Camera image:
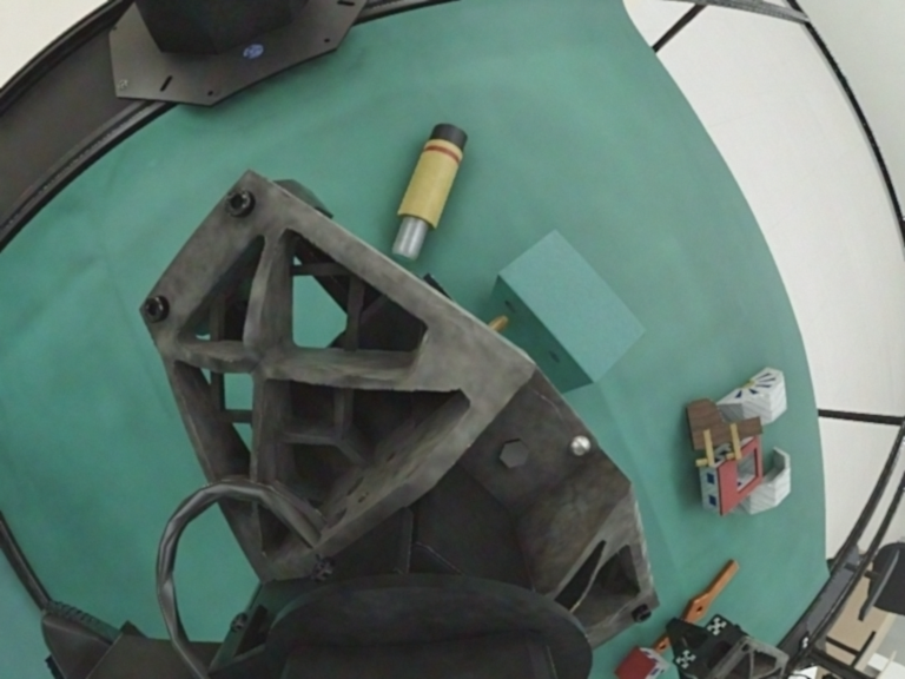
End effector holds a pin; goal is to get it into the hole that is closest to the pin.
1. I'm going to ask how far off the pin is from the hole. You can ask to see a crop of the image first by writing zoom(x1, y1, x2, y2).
zoom(440, 260, 560, 380)
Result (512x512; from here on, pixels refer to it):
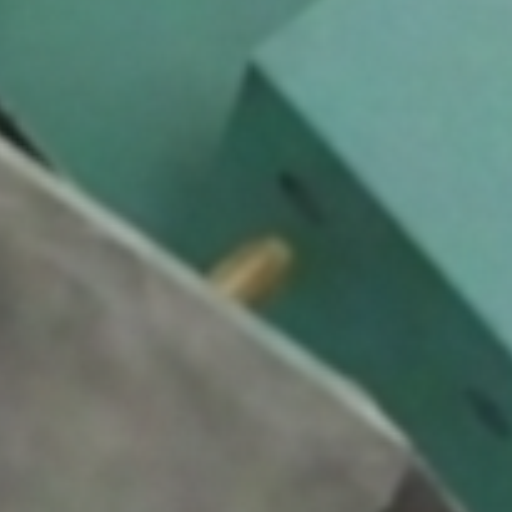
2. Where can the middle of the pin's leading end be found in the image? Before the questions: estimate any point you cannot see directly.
[284, 248]
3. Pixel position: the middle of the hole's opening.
[301, 198]
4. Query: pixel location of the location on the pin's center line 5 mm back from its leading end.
[248, 279]
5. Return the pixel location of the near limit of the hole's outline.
[309, 191]
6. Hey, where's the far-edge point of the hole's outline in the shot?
[292, 206]
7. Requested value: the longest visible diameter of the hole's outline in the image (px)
67 px
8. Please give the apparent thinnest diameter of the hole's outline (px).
22 px
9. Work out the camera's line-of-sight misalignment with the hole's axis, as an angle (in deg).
71 degrees
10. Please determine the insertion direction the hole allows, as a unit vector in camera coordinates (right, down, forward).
[0.77, -0.62, 0.17]
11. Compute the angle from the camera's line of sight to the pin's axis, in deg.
86 degrees
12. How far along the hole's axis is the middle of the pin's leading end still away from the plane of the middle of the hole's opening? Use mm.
4.9 mm
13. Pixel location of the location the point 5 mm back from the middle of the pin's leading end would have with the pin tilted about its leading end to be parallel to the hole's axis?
[249, 277]
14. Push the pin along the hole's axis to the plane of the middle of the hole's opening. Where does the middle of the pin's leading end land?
[318, 220]
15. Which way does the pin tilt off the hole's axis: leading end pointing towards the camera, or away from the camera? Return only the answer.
towards
